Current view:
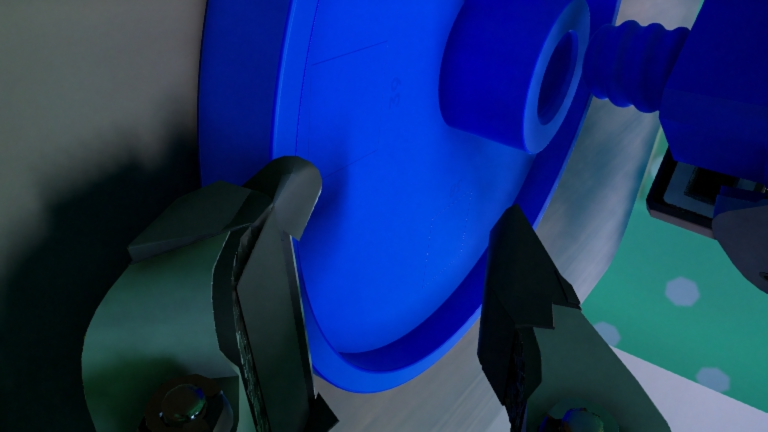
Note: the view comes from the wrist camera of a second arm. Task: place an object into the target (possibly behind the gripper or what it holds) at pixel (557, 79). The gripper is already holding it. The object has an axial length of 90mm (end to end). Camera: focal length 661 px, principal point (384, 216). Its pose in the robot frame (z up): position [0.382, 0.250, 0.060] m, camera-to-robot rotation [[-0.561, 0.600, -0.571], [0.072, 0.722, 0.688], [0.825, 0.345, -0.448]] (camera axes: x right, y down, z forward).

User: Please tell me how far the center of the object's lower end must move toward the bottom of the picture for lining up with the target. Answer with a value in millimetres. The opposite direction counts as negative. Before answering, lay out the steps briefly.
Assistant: Leading end at (595, 57), target at (557, 79)
Gap along the axis ≈ 7.7 mm
Pushed straight in, it lands at (567, 50)
Its miss has a component of 30.2 px toward the top of the picture
Scale that way ≈ 3.81 px/mm
Offset = 30.2 / 3.81 = 7.9 mm
=> 7.9
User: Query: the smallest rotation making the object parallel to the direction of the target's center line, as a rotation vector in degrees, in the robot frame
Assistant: [-7, -6, 0]
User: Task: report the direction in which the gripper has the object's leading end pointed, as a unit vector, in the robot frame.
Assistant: [-0.10, 0.12, -0.99]
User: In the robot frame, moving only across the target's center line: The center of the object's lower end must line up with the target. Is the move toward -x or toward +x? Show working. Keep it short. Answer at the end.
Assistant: Move toward the bottom of the picture ≈ 7.9 mm, along [0.53, 0.85, 0.00]
Move away from the viewer ≈ -0.9 mm, along [-0.85, 0.53, 0.00]
x: 7.9 × 0.53 + -0.9 × -0.85 = 5.0 mm
=> +x
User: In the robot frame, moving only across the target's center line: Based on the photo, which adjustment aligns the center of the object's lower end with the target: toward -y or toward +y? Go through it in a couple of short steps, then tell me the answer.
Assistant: Move toward the bottom of the picture ≈ 7.9 mm, along [0.53, 0.85, 0.00]
Move away from the viewer ≈ -0.9 mm, along [-0.85, 0.53, 0.00]
y: 7.9 × 0.85 + -0.9 × 0.53 = 6.2 mm
=> +y
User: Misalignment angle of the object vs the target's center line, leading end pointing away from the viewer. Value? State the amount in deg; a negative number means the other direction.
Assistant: 9
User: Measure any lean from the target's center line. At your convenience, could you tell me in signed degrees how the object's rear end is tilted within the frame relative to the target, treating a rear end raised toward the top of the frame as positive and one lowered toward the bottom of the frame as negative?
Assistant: +3°
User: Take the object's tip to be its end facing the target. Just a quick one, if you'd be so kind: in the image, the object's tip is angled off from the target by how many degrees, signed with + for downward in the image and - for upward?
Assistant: +3°
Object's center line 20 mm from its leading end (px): (670, 71)
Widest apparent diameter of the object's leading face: 69 px
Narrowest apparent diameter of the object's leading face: 26 px
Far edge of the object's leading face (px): (607, 60)
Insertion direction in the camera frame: [-0.83, -0.34, 0.45]
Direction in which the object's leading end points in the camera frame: [-0.75, -0.31, 0.58]
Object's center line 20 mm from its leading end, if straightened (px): (671, 75)
